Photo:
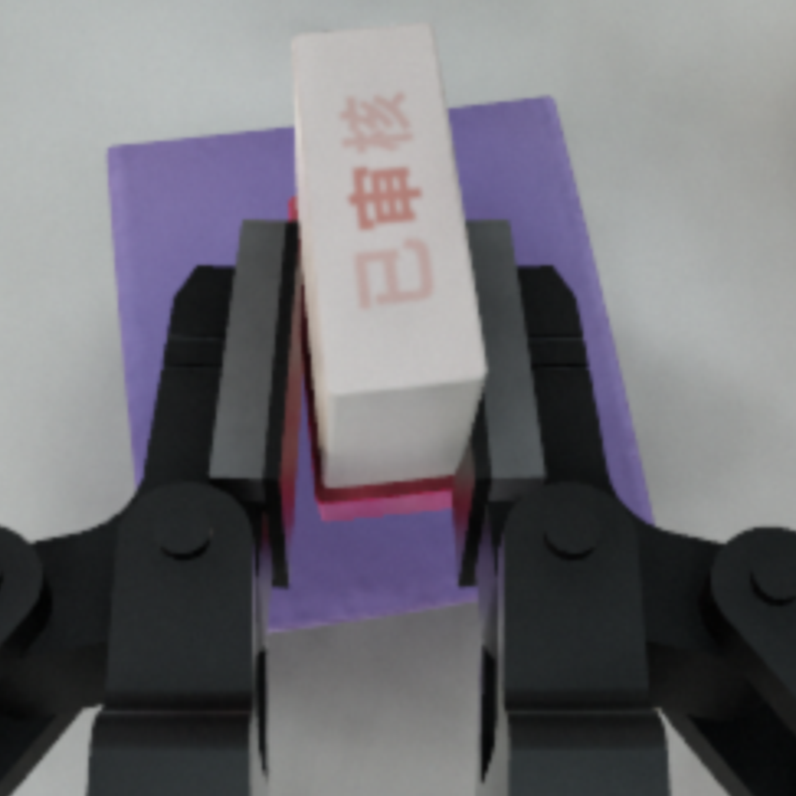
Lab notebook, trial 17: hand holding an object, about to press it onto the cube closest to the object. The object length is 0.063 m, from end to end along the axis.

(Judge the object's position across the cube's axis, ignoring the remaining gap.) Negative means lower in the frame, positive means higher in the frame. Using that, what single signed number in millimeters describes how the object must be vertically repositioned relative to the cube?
+4.0 mm
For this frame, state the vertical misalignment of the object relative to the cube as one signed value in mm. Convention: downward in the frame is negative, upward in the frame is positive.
-4.0 mm
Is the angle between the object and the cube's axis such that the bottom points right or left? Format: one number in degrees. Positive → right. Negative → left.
+4
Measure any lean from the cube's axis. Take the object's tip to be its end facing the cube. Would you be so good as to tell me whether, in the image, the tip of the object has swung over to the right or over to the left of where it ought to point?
It has swung 4° over to the right.
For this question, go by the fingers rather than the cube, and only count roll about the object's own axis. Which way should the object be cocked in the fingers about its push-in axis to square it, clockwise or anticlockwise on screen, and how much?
clockwise, 6°
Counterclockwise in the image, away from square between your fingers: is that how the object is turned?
Yes
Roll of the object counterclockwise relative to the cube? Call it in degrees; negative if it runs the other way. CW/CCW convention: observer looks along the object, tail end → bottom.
-3
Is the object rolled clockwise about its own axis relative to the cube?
Yes
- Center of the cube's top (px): (373, 351)
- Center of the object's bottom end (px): (374, 375)
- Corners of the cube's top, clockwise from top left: (103, 143), (555, 91), (665, 559), (151, 643)
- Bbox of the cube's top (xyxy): [103, 91, 665, 643]
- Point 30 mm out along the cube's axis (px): (394, 285)
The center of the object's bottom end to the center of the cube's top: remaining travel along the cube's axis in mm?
Can't tell exactly from nearly end-on: probably 0 to 11 mm. A side view would help.
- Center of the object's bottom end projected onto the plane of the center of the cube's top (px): (372, 380)
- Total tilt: 4°
